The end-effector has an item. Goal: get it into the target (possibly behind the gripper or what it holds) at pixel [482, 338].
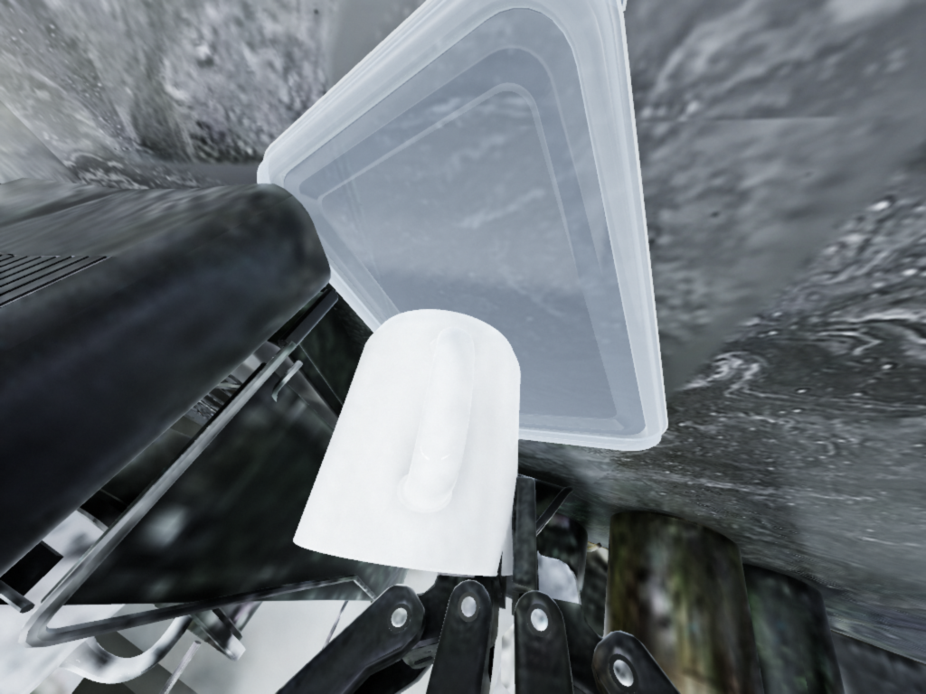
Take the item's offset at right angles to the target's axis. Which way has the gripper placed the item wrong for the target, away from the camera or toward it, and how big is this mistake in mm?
Away from the camera, 7.7 mm.

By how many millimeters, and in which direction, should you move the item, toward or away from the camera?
7.7 mm toward the camera

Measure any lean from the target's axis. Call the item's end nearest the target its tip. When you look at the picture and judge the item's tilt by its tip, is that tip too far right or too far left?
The tip is too far left.

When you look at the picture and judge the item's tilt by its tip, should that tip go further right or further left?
The tip should go further right.

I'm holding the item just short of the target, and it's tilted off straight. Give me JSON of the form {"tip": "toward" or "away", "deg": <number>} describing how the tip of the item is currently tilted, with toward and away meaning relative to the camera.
{"tip": "toward", "deg": 4}

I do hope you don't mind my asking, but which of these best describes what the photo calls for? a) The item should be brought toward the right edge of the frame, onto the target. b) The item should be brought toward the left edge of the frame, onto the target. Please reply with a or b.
a

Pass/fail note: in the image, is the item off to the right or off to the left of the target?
Off to the left

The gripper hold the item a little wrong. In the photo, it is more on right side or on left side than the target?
Left side
